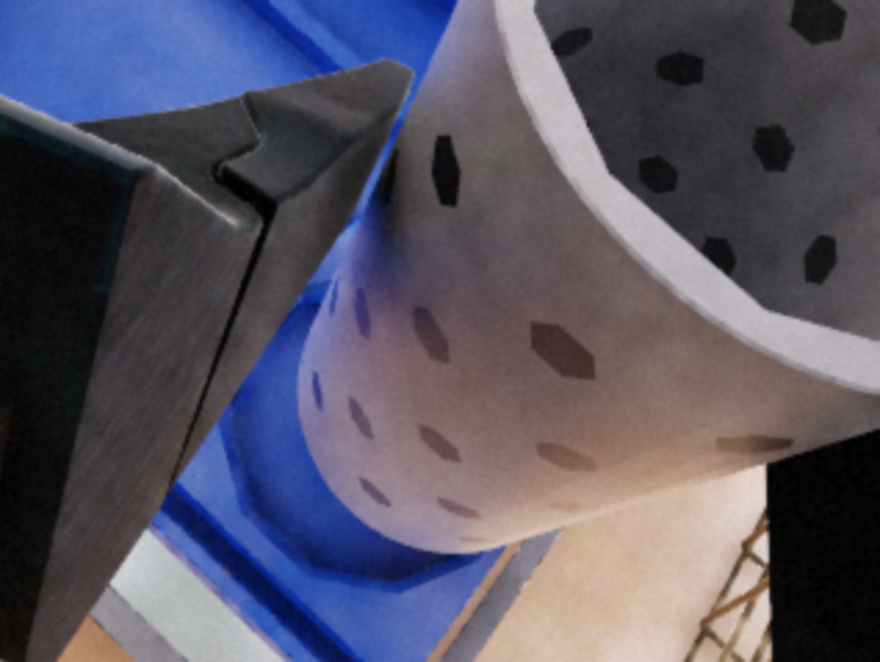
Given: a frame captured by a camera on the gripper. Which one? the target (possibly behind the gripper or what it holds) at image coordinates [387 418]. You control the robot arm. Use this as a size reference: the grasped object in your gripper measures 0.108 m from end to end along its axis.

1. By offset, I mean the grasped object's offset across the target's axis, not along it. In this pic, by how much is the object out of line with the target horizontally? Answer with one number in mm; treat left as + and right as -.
-7 mm
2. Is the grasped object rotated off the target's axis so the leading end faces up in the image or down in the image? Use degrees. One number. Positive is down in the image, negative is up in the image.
-0.3
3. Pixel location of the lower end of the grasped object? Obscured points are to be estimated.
(452, 389)
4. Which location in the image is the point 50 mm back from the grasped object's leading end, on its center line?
(554, 296)
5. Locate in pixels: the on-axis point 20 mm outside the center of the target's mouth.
(410, 394)
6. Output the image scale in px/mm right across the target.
4.7
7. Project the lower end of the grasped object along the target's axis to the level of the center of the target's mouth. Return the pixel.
(420, 419)
